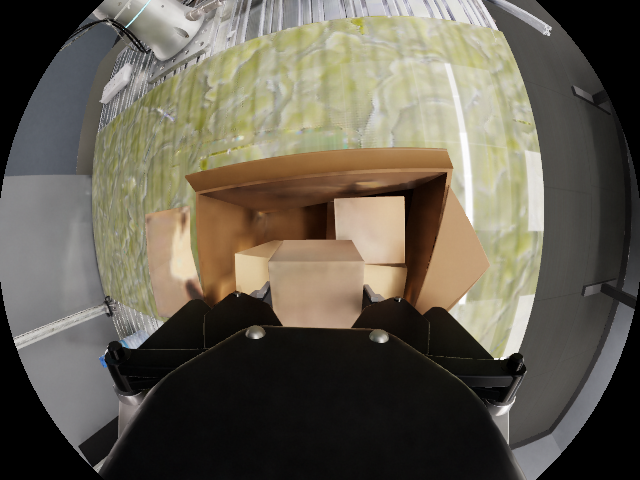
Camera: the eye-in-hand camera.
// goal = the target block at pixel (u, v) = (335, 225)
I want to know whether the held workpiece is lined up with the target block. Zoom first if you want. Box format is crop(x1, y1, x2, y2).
crop(200, 170, 370, 340)
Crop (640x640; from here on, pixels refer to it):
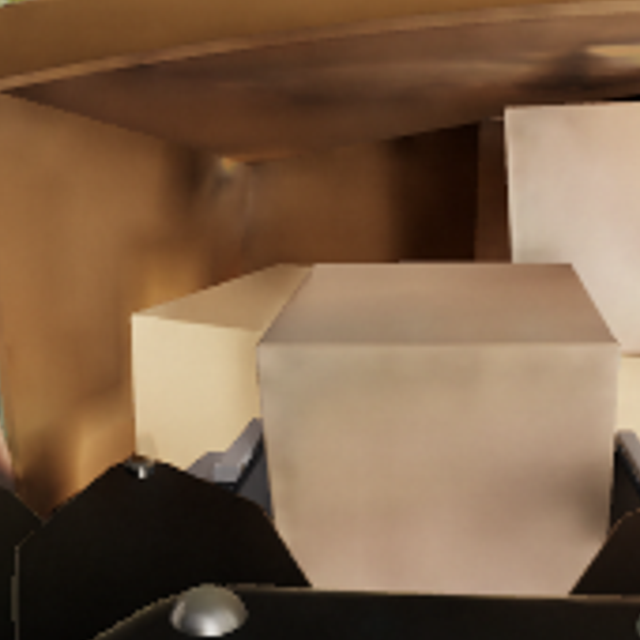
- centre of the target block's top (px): [508, 210]
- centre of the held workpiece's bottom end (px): [445, 380]
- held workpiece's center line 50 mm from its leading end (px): [448, 489]
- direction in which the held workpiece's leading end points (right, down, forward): [-0.02, -0.25, 0.97]
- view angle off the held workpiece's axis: 23 deg

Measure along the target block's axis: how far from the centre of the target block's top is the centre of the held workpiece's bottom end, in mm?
Unclear from nearly end-on: about 57 to 83 mm. A side view would help.
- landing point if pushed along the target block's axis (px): [496, 322]

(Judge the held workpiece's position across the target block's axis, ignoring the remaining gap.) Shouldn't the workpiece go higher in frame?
Yes

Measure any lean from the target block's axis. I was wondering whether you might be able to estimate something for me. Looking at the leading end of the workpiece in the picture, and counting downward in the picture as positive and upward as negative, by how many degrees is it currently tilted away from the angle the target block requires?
-6°

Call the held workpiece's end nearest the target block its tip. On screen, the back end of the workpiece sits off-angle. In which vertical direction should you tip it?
Up

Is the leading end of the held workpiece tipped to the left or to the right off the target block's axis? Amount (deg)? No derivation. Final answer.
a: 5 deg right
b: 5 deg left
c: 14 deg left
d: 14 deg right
c

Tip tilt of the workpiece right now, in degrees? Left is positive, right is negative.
+14°
